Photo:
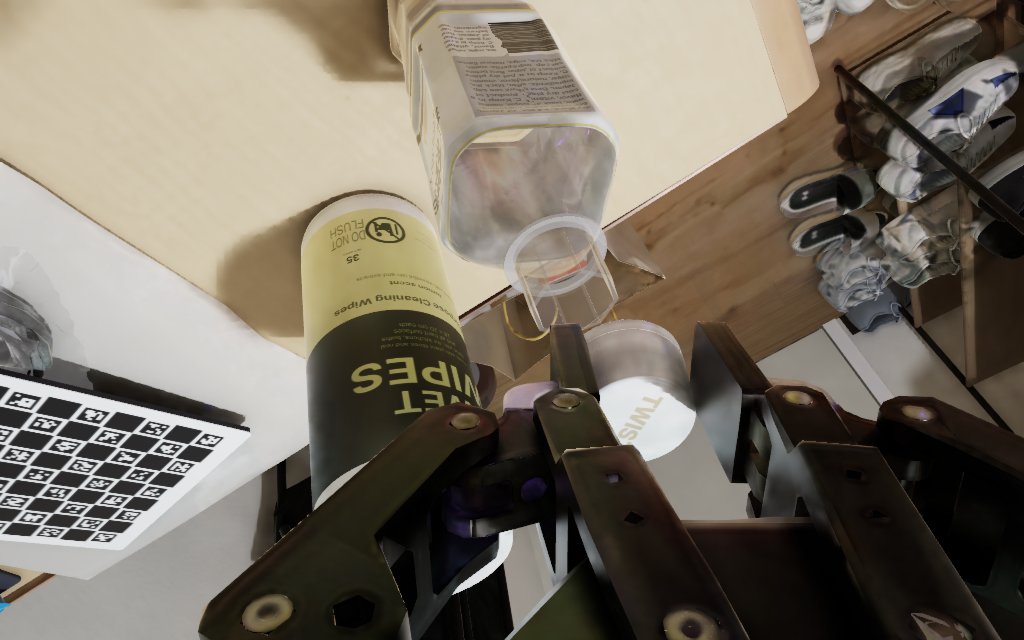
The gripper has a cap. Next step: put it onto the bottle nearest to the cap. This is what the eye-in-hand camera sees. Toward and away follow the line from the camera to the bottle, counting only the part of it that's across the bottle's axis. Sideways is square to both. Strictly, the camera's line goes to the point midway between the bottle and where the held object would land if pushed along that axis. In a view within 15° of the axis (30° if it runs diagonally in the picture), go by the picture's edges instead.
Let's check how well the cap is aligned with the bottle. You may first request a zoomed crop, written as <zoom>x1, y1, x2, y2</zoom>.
<zoom>490, 250, 730, 490</zoom>
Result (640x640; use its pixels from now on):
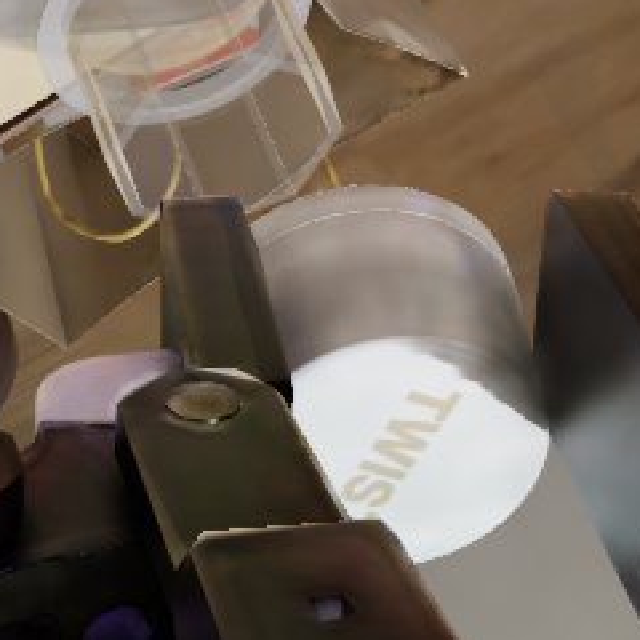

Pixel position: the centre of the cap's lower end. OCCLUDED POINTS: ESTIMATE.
(351, 312)

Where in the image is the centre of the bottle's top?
(226, 144)

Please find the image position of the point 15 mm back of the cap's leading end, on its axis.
(377, 411)

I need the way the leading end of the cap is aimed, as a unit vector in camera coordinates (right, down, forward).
[-0.04, -0.57, 0.82]

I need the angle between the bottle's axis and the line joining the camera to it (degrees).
48°

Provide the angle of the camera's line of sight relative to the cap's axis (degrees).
40°

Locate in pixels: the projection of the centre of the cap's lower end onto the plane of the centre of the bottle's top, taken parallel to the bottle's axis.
(281, 153)

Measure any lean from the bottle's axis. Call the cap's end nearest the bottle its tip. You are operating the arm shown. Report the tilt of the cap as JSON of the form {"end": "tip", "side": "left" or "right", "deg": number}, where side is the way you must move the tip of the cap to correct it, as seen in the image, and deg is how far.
{"end": "tip", "side": "left", "deg": 6}

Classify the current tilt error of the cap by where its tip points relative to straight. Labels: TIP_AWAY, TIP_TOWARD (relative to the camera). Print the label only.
TIP_AWAY

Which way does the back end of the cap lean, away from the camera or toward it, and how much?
Toward the camera, 15 degrees.

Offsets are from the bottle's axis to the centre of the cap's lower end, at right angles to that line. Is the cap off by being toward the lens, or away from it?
Away from the lens, 5.0 mm.

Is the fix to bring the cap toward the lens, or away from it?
Toward the lens, 5.0 mm.

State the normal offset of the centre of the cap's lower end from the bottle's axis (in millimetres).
7.0 mm
